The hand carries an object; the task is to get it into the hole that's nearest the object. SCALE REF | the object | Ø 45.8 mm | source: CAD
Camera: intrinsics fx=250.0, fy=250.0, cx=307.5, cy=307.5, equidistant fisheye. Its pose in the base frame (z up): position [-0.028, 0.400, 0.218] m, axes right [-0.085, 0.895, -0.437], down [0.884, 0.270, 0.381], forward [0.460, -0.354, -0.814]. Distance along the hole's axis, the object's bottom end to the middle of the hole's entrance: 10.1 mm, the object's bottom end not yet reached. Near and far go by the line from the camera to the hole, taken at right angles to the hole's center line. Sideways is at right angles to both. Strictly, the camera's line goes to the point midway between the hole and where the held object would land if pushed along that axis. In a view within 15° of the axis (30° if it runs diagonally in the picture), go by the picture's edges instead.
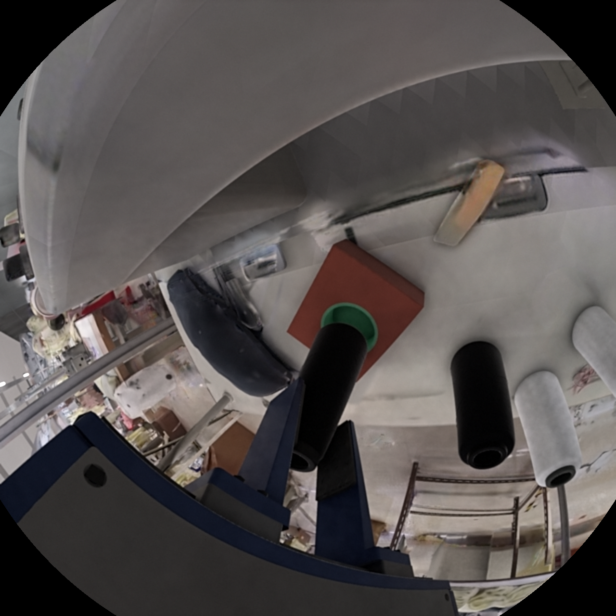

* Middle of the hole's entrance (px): [348, 330]
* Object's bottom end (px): [341, 343]
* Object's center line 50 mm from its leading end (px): [325, 383]
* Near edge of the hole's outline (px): [361, 310]
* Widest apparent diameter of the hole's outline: 54 px
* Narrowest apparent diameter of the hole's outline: 45 px
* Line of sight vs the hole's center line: 33.3°
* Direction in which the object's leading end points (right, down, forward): [0.34, -0.44, 0.83]
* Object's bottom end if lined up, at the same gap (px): [344, 336]
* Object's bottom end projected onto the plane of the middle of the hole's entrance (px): [345, 337]

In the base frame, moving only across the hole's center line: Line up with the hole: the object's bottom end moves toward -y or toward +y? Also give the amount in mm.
+y, 1.3 mm

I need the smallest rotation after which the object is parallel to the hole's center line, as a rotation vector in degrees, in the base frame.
[7, -2, 0]

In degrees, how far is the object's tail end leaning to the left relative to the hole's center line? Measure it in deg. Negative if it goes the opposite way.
-6.9

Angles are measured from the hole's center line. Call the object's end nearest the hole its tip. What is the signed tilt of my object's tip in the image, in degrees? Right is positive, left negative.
-6.9°

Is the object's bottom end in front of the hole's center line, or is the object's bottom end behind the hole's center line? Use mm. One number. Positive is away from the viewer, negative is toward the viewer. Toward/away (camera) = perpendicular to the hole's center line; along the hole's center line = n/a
7.7

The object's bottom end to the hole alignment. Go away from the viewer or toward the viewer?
Toward

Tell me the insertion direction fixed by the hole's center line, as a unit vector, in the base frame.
[0.00, 0.00, -1.00]
